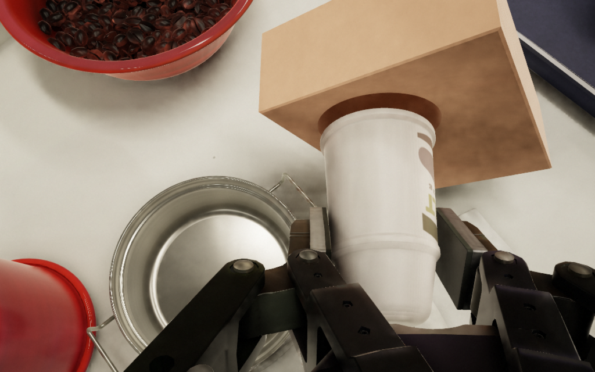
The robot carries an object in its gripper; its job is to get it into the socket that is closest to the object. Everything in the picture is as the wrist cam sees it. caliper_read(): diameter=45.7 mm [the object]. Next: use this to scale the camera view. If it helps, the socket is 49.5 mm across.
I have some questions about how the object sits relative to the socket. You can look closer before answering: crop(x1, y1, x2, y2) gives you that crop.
crop(270, 0, 580, 310)
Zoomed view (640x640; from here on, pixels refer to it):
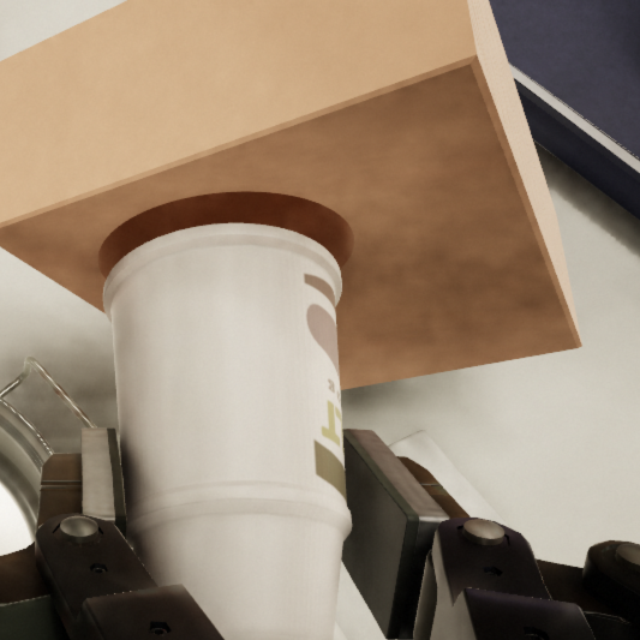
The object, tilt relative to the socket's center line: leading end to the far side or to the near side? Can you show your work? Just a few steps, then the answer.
If it were straight, the object would be seen about 65° from end-on
It's seen about 59° from end-on
Its back end leans 65 - 59 = 6° to the near side, so its leading end points to the far side
Answer: Far side
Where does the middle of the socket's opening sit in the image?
(223, 258)
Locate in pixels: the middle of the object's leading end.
(219, 290)
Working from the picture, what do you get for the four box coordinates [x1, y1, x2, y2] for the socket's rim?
[98, 191, 354, 309]
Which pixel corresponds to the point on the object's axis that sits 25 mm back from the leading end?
(226, 406)
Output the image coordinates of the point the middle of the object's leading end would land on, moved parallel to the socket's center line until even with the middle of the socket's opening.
(217, 260)
